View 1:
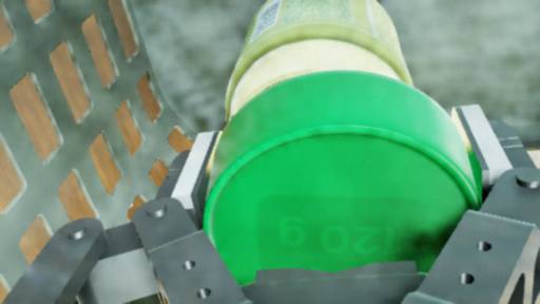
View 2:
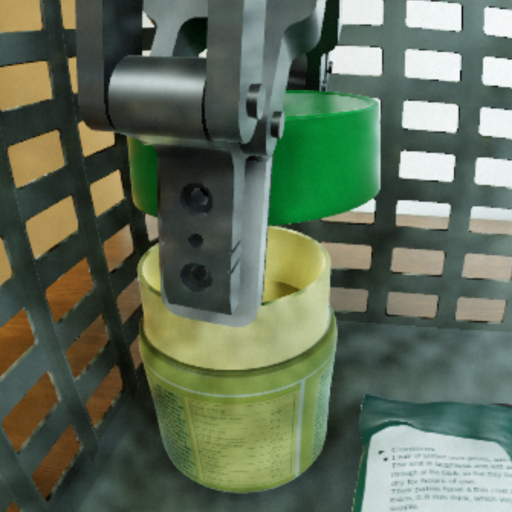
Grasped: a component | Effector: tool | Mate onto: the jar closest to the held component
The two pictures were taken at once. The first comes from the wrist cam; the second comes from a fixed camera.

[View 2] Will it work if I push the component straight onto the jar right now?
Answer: Not yet. Move the component 7.5 mm left and 9.2 mm farther from the camera. Then slide it straight on.
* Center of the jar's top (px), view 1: (318, 155)
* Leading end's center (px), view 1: (337, 181)
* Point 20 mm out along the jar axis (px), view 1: (317, 194)
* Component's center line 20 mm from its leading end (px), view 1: (339, 233)
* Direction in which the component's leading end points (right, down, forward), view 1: [0.07, -0.59, 0.80]
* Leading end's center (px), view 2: (256, 182)
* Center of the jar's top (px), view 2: (233, 258)
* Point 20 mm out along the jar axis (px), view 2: (230, 198)
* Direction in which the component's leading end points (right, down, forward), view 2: [0.04, 0.91, 0.42]
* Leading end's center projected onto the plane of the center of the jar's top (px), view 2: (258, 270)
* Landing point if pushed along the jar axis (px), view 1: (336, 127)
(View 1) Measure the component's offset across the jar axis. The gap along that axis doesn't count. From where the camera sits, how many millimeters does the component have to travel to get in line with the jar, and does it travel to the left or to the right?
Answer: 5.7 mm, to the left
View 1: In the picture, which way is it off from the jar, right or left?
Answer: right
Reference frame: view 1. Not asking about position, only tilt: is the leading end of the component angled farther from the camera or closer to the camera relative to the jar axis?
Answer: Closer
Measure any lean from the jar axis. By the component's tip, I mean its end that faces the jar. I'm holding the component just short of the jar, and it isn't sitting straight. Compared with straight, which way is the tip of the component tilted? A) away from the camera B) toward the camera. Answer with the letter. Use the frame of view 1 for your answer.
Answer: B
